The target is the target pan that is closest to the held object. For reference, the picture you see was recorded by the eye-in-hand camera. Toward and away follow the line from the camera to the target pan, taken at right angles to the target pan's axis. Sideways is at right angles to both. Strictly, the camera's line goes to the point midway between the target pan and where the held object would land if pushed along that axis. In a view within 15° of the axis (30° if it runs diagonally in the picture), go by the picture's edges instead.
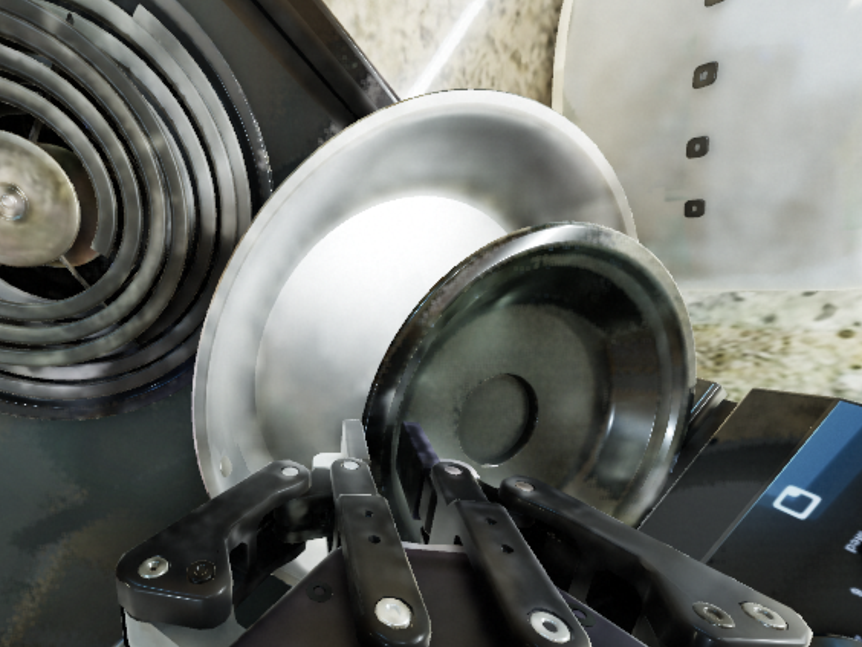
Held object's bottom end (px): [492, 418]
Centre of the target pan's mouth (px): [450, 392]
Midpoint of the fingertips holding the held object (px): [377, 443]
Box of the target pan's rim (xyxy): [200, 102, 629, 590]
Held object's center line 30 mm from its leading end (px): [537, 438]
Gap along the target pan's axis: 37 mm
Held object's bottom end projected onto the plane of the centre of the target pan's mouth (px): [446, 395]
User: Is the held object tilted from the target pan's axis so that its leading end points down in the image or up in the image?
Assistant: Down
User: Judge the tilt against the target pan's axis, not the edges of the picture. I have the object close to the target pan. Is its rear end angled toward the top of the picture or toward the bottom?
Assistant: Top
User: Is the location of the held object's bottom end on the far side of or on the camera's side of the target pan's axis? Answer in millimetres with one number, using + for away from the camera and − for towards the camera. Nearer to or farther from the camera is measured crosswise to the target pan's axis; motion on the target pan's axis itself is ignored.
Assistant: -2
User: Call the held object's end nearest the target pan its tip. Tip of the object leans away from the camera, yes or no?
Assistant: Yes
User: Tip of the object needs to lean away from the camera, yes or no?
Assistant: No
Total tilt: 8°
